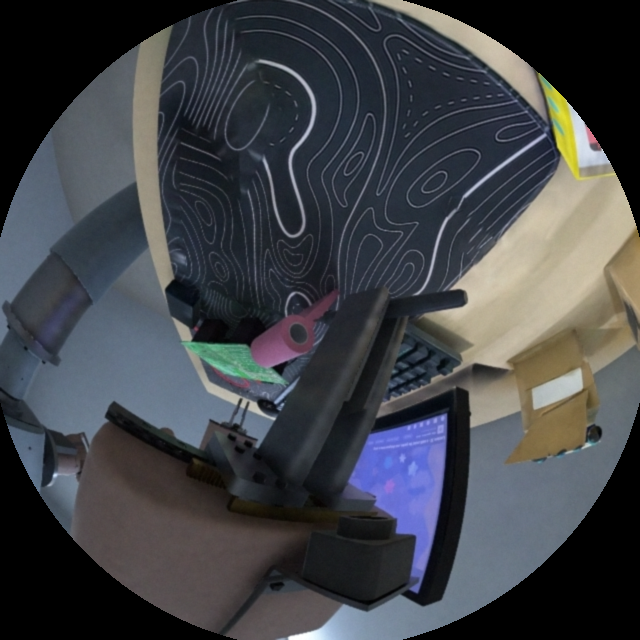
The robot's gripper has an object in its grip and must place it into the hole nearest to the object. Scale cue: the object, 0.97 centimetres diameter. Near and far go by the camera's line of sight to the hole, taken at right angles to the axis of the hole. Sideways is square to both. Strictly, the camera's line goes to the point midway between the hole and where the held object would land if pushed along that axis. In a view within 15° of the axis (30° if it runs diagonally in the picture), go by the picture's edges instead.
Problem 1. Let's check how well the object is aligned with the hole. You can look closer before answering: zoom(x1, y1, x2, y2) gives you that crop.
zoom(270, 280, 370, 380)
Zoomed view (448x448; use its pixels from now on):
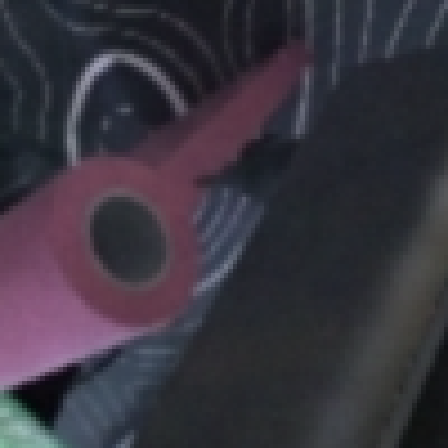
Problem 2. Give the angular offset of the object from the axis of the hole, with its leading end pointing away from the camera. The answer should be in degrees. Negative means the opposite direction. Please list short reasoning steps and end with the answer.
Leading end at [192, 183]
20 mm back along its center line: [275, 170]
If it were straight, that would be at [281, 132]
The difference has a component of 19.4 px closer to the camera
At about 4.84 px/mm, that's 19.4 / 4.84 = 4.0 mm
Its rear end leans asin(4.0 / 20) = 12° that way, so its leading end points farther from the camera
Answer: 12
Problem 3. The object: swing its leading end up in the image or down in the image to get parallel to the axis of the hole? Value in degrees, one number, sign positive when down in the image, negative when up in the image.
12
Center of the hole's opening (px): [129, 239]
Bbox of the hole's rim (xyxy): [89, 195, 166, 284]
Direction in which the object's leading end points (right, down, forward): [-0.58, 0.09, 0.81]
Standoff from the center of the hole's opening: 20.6 mm
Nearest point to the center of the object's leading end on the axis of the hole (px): [206, 197]
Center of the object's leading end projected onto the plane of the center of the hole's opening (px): [116, 226]
